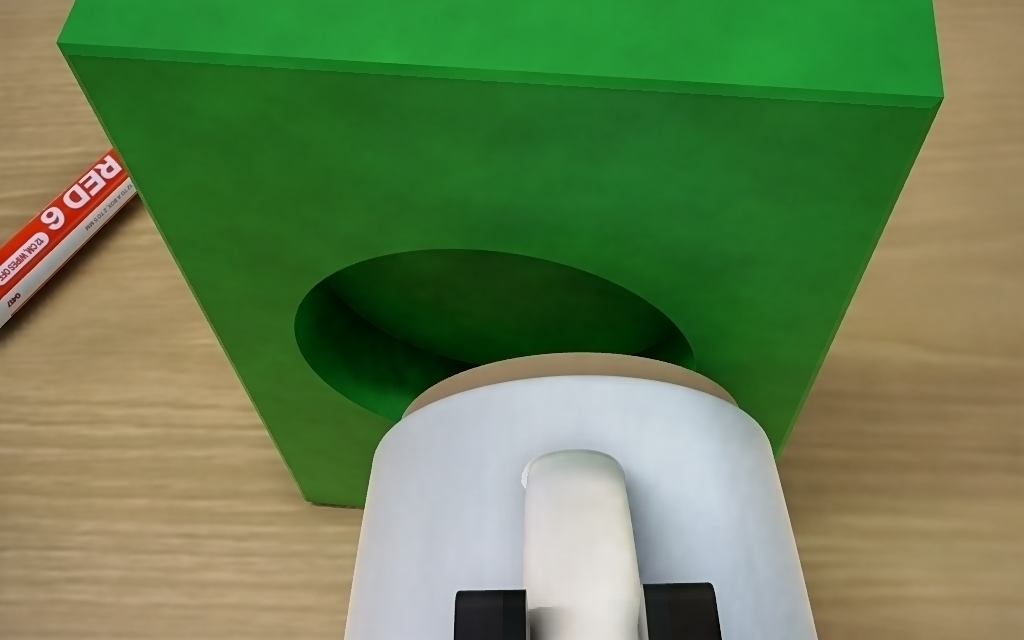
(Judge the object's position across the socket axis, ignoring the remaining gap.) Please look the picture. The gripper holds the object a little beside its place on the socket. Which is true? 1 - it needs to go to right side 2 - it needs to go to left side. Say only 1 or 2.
2
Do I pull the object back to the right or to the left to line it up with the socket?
left
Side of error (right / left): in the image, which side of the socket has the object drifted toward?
Right
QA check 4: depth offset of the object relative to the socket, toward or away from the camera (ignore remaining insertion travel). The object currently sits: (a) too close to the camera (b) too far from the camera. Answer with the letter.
b
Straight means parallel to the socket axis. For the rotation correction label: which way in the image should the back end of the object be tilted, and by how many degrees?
Left, 7°
